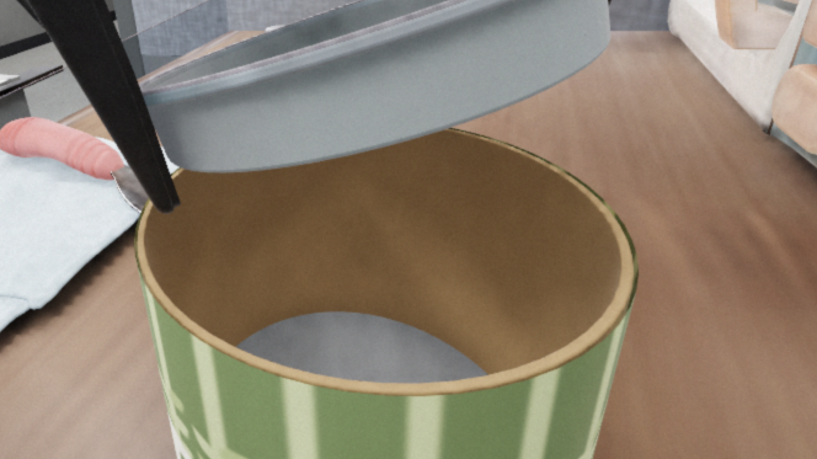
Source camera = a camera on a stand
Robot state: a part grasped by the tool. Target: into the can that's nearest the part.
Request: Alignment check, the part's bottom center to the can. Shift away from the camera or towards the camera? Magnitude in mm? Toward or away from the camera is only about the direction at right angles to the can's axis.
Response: Towards, 8.0 mm

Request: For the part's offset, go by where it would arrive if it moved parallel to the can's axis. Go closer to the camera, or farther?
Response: Closer.

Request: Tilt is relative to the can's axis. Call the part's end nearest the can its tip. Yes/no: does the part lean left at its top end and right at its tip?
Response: yes

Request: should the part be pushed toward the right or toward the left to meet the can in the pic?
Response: toward the left

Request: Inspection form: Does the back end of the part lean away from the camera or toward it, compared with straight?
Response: The back end leans 8° away from the camera.

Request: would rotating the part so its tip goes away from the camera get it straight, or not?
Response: yes
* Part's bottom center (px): (356, 89)
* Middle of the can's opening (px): (352, 202)
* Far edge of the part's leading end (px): (360, 58)
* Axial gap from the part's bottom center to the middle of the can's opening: 14.4 mm
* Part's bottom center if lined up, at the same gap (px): (350, 110)
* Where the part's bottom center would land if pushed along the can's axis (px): (357, 176)
